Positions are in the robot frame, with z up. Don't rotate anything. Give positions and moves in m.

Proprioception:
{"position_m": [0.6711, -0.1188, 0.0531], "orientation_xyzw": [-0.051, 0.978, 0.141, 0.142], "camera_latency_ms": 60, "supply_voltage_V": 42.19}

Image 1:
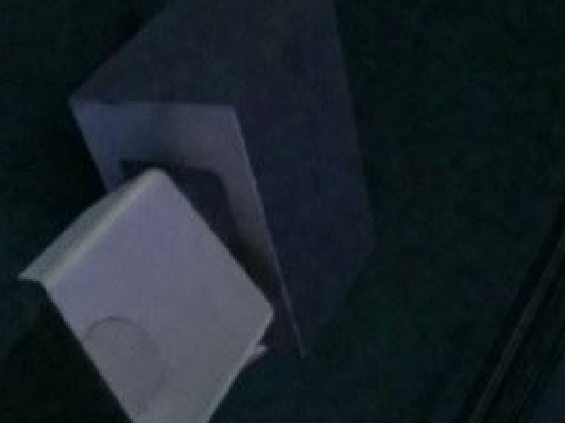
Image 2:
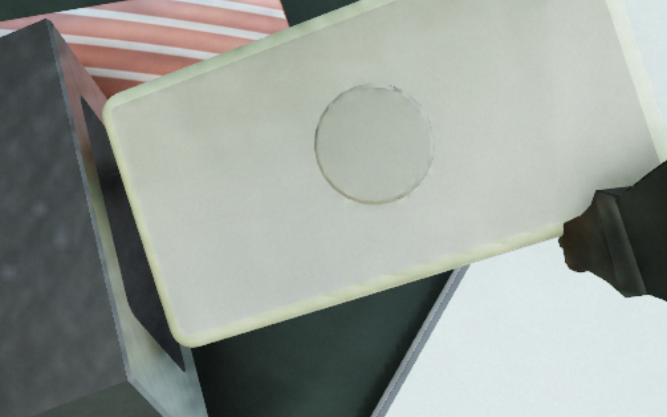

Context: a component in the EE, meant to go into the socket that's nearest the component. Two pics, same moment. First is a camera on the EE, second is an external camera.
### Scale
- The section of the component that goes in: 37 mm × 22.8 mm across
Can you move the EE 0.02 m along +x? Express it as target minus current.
[0.0200, 0.0000, 0.0000]
